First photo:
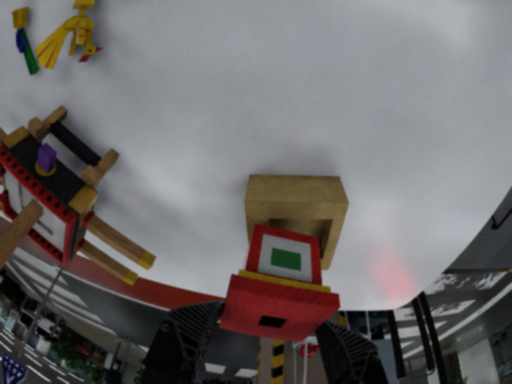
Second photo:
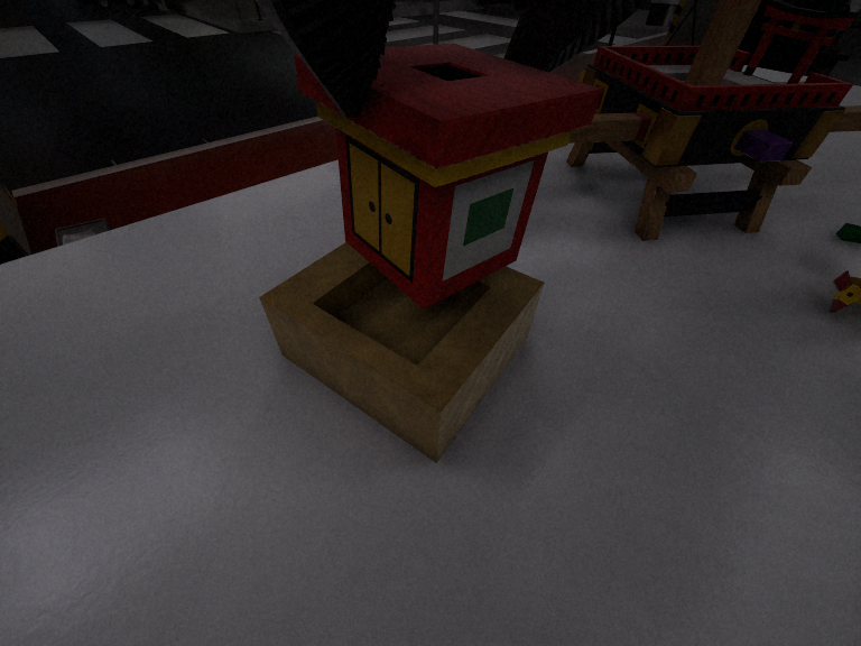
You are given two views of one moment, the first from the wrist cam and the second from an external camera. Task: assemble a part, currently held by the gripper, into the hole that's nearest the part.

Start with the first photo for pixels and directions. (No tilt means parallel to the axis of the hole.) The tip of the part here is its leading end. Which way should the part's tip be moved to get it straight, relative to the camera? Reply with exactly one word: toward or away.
toward
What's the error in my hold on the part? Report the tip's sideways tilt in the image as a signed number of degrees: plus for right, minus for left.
2°
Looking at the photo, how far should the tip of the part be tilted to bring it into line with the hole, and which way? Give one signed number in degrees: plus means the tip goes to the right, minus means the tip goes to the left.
-2°
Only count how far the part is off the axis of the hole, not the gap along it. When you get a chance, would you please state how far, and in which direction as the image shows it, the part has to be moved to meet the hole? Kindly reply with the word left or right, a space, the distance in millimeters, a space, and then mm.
right 17.9 mm
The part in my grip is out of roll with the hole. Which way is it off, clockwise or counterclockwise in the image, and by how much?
Clockwise, by 14°.
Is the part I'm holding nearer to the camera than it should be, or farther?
It's nearer than it should be.
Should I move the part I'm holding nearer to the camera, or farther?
I should move it farther.
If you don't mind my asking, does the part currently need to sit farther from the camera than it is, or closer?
farther
